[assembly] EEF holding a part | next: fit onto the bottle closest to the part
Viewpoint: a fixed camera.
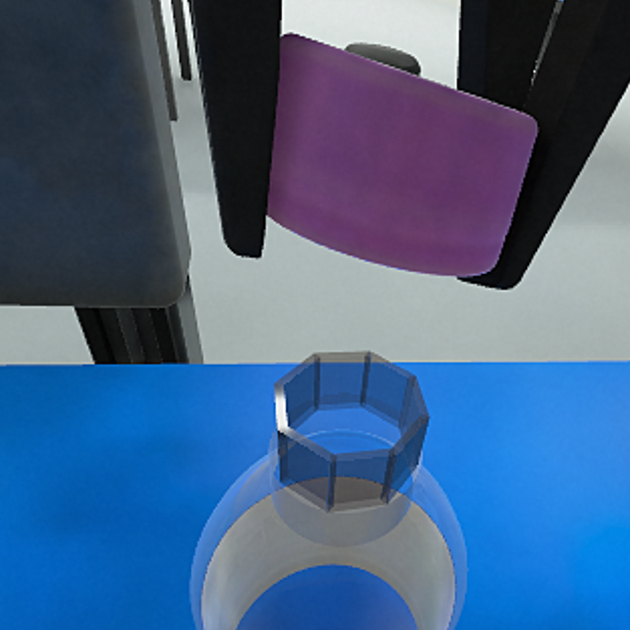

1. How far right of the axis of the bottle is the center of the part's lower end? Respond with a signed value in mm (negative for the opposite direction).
1.5
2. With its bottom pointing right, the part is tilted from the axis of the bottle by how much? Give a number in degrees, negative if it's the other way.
-7
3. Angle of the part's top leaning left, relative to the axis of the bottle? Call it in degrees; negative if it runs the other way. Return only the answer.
-7
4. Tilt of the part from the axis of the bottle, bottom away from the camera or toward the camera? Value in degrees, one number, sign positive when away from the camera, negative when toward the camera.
-13
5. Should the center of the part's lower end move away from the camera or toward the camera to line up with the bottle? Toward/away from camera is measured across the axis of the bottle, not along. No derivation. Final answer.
toward
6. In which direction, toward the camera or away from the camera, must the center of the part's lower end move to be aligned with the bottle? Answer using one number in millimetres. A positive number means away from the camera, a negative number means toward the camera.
-3.3
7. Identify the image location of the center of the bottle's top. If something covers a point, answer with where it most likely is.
(352, 400)
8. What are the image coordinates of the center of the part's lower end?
(381, 226)
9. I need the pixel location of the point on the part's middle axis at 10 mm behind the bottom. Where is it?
(401, 143)
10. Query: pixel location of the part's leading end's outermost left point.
(257, 192)
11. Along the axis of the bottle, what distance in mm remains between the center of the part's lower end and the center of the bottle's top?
28.5 mm
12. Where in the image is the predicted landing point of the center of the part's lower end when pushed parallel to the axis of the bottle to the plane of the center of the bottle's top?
(363, 386)
